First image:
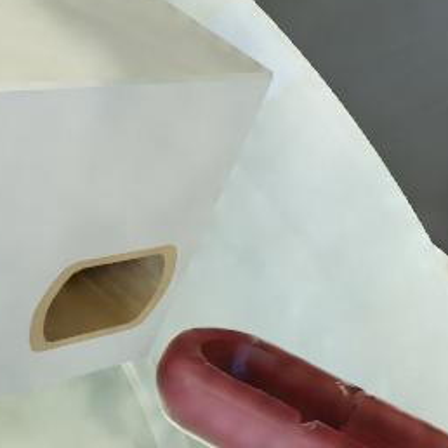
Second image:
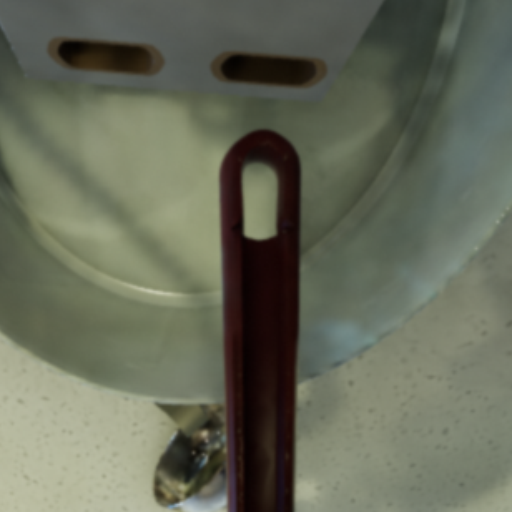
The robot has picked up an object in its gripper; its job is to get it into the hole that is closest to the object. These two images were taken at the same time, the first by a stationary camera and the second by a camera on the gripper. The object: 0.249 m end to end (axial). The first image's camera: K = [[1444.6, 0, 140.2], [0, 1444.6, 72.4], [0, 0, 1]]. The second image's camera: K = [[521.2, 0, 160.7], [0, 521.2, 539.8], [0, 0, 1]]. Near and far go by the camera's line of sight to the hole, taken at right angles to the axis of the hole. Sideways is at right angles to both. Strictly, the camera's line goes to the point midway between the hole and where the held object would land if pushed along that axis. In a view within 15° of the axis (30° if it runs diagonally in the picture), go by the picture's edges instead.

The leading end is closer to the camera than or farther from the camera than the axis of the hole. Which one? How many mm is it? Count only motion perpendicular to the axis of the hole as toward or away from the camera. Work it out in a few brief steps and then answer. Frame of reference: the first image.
The first image: leading end at [168, 353], hole at [105, 297]
The second image: leading end at [259, 133], hole at [268, 70]
Let g be the gap along the axis, d the offset away from the first image's camera, and s the offset downward in the first image
s ≈ 0.3 mm
In the first image it looks 10.8 mm out along the axis: 0.88 g + 0.48 d = 10.8
In the second image it looks -0.4 mm across the axis (right is positive): 0.77 d - 0.64 s = -0.4
Solving: g = 12.4 mm, d = -0.3 mm
=> Closer, 0.3 mm
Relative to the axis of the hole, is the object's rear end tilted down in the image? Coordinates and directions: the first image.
No
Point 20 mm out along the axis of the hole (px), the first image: [212, 388]
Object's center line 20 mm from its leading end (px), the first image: [301, 424]
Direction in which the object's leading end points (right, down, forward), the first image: [-0.79, -0.33, 0.51]
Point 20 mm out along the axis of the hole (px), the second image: [257, 169]
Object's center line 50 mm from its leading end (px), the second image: [260, 345]
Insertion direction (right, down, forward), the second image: [0.07, -0.94, -0.33]
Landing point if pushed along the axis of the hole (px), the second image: [266, 70]
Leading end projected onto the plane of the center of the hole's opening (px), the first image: [103, 298]
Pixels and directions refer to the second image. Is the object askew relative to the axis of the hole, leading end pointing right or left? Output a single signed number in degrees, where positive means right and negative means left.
-7
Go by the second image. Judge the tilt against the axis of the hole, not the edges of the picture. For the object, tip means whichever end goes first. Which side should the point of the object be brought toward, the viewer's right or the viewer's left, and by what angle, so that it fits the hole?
The viewer's right, 7°
